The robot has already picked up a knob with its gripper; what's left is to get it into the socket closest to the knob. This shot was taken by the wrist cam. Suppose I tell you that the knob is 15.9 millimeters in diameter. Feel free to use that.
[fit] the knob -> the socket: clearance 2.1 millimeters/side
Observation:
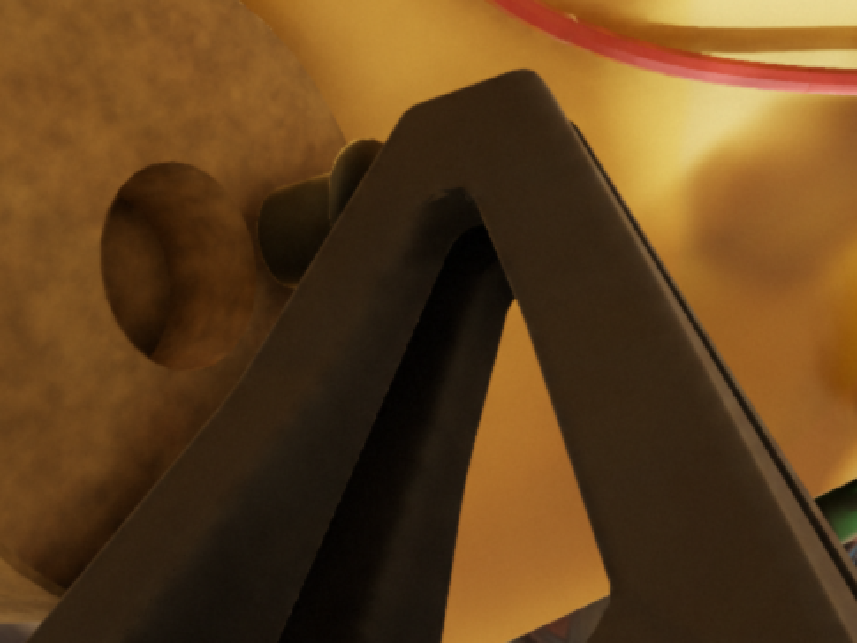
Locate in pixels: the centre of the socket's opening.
[183, 264]

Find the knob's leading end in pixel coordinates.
[286, 238]

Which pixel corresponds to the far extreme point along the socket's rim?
[253, 248]

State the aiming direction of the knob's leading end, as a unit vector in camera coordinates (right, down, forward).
[-0.87, 0.24, 0.44]

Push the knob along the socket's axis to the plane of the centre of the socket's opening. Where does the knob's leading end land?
[261, 244]

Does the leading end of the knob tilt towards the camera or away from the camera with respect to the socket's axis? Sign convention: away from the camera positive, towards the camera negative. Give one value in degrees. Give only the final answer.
-5.8

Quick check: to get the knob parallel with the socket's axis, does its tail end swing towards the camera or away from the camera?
Towards

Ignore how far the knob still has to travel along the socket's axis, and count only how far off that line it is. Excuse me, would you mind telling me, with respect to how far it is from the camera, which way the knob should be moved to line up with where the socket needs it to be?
Nearer the camera
